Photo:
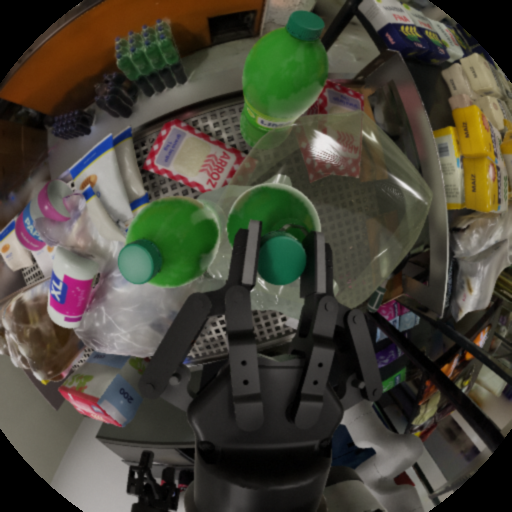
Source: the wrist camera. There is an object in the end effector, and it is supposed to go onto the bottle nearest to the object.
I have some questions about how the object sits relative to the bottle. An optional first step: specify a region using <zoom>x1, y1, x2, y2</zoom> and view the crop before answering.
<zoom>200, 190, 320, 310</zoom>
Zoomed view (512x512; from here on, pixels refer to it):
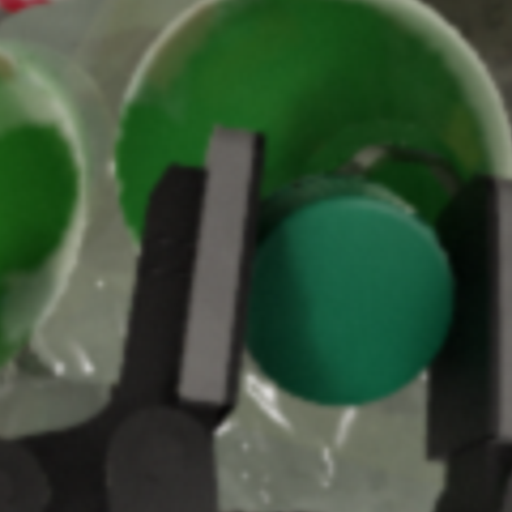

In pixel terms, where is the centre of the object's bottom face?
[329, 275]

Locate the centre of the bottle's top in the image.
[407, 230]

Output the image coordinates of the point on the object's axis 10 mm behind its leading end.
[341, 293]

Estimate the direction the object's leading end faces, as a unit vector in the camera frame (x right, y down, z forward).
[-0.07, -0.26, 0.96]

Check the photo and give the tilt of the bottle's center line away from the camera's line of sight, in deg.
19

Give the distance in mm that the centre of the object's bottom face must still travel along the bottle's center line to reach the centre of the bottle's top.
4.9 mm

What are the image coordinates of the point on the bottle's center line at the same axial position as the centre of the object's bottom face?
[415, 235]

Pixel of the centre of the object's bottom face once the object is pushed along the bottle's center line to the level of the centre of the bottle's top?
[324, 268]

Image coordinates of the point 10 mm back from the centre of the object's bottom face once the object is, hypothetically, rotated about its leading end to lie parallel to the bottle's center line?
[342, 291]

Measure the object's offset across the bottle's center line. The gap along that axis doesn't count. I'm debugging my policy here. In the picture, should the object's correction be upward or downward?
Upward

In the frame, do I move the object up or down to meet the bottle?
up

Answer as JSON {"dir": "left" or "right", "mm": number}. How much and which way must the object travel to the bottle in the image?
{"dir": "right", "mm": 13.3}

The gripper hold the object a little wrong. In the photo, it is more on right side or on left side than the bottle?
Left side
